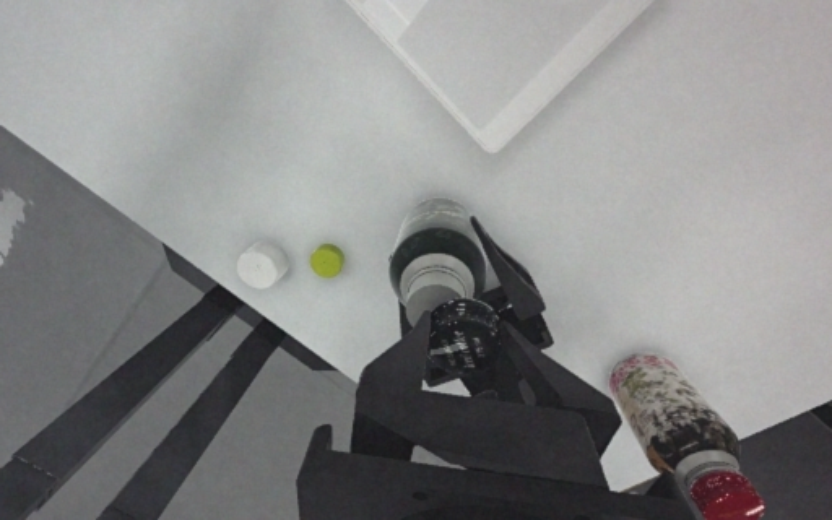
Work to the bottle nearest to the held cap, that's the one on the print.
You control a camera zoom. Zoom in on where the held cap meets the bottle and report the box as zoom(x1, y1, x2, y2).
zoom(380, 210, 590, 420)
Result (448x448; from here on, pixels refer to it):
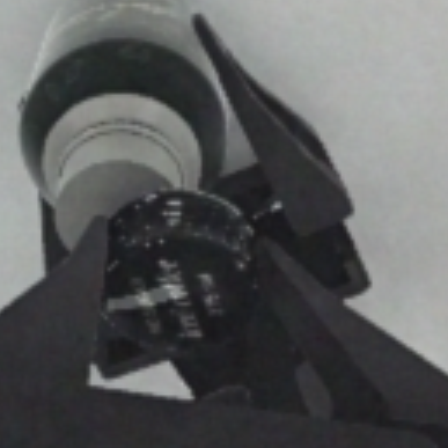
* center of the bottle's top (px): (119, 218)
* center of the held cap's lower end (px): (175, 243)
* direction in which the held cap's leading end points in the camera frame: [0.07, -0.56, 0.83]
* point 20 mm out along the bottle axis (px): (117, 264)
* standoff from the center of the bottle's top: 4.3 mm

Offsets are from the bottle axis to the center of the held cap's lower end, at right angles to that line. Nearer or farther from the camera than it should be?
farther

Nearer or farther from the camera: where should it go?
nearer

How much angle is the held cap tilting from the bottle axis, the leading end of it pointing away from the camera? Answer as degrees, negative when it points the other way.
-10

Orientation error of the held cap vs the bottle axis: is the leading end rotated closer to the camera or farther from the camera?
closer
